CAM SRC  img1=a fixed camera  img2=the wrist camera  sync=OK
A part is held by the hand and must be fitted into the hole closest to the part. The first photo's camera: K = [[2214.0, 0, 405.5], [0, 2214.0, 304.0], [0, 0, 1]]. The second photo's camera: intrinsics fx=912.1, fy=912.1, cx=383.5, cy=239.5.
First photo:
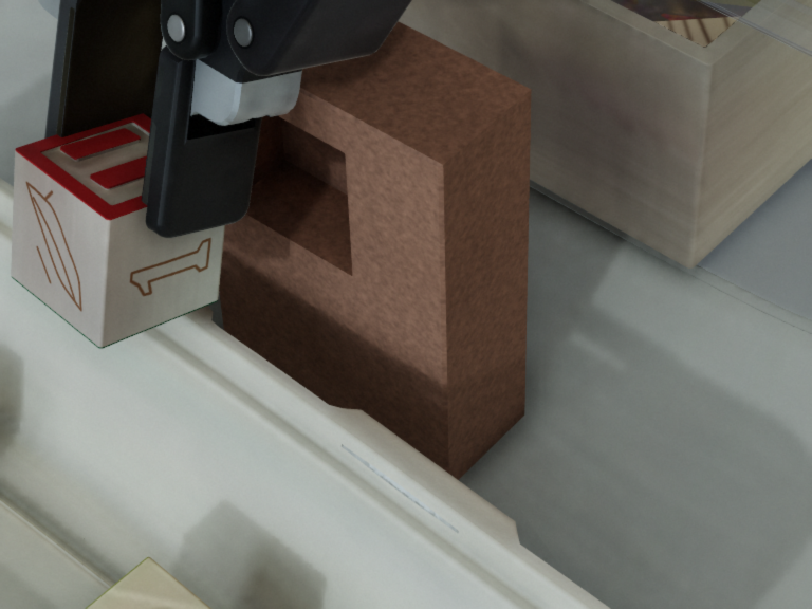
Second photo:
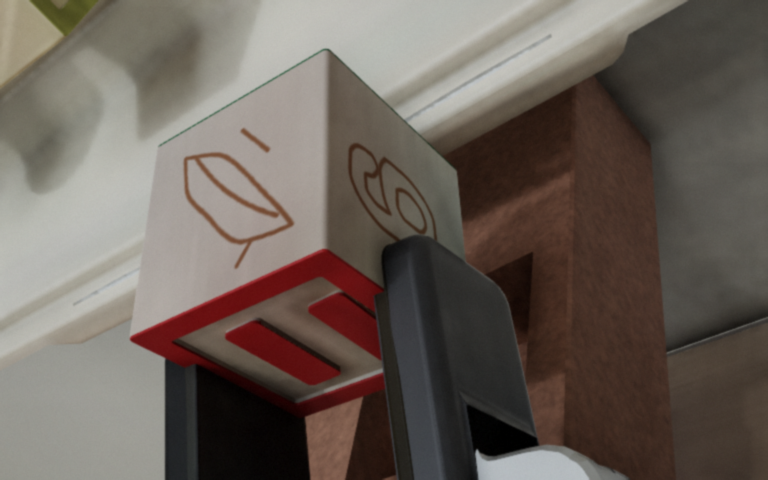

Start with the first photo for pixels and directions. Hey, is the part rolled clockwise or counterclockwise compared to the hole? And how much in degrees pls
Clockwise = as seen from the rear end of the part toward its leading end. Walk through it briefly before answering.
Across its leading end, its midline runs from x=172, y=266 to x=183, y=140
Matched to the hole, that would run from x=171, y=264 to x=184, y=142
So it's rolled about 2° counterclockwise
Answer: 2° counterclockwise

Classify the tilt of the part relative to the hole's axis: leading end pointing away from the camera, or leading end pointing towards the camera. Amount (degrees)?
7° away

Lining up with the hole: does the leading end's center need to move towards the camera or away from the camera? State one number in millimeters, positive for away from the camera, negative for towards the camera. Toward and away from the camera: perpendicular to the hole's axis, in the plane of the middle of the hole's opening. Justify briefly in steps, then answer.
The first photo: leading end at x=177, y=204, hole at x=284, y=180
The second photo: leading end at x=376, y=294, hole at x=439, y=370
Let g be the gap along the axis, d the offset away from the first photo's camera, and s the offset downward in the first photo
s ≈ -9.7 mm
In the first photo it looks 19.7 mm out along the axis: 0.86 g + 0.51 d + 0.01 s = 19.7
In the second photo it looks -2.5 mm across the axis (down is positive): -0.99 d + 0.17 s = -2.5
Solving: g = 22.5 mm, d = 0.9 mm
Answer: -0.9

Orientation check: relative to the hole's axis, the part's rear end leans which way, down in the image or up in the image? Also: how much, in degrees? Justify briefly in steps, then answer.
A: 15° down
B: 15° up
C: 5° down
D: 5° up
Leading end at x=177, y=204
20 mm back along its center line: x=97, y=234
If it were straight, that would be at x=107, y=260
The difference has a component of 26.6 px up in the image
At about 5.14 px/mm, that's 26.6 / 5.14 = 5.2 mm
Its rear end leans asin(5.2 / 20) = 15° that way, so its leading end points down in the image
Answer: B

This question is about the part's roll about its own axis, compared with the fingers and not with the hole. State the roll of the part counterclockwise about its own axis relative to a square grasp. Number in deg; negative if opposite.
-2

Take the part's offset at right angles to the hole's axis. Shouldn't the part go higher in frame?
No

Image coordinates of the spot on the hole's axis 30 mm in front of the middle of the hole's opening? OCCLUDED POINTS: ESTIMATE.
x=184, y=261

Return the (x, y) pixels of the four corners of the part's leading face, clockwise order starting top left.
x=136, y=108, x=231, y=175, x=219, y=301, x=127, y=232

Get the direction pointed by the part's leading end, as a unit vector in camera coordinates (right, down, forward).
[0.72, -0.32, 0.62]

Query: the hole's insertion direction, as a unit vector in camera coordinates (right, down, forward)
[0.64, -0.57, 0.52]

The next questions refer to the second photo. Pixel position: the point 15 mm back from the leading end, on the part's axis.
x=308, y=246

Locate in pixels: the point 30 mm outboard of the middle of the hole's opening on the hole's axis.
x=307, y=259

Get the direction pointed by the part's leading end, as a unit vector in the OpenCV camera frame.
[0.59, 0.45, 0.67]

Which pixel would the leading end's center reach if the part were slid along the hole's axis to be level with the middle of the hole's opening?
x=476, y=379

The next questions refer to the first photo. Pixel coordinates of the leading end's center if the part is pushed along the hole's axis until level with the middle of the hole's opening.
x=253, y=144

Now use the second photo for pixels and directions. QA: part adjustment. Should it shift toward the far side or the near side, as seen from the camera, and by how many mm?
Far side, 9.4 mm
